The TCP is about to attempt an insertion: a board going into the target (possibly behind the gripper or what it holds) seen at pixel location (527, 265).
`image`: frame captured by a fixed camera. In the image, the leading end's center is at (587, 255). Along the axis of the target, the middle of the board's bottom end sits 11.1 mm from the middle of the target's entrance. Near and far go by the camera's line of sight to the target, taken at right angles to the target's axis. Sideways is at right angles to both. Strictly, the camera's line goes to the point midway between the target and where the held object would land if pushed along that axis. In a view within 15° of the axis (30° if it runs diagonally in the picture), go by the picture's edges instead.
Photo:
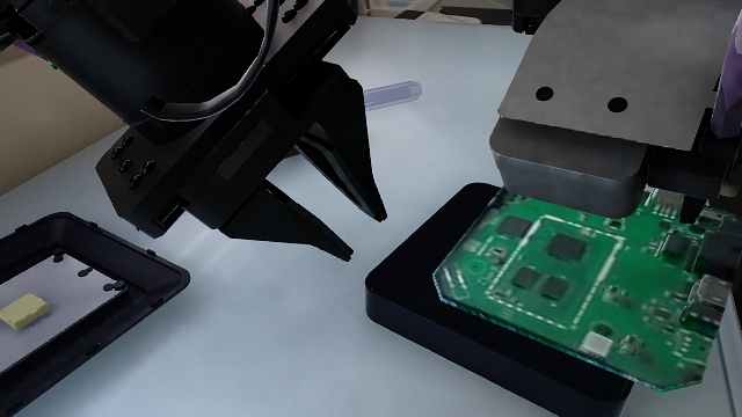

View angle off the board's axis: 47°
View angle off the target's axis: 52°
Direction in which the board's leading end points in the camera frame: [0.14, 0.77, 0.62]
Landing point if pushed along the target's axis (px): (581, 275)
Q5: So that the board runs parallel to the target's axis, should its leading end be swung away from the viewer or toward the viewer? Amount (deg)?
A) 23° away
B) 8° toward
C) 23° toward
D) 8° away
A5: B
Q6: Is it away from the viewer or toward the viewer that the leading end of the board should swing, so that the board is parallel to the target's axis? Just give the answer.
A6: Toward
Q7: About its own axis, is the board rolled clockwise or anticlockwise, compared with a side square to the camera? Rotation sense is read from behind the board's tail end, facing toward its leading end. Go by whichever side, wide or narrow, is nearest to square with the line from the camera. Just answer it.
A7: Clockwise
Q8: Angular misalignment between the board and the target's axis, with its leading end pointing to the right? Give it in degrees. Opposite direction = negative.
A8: 5
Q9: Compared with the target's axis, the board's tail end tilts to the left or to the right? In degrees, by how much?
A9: 5° left
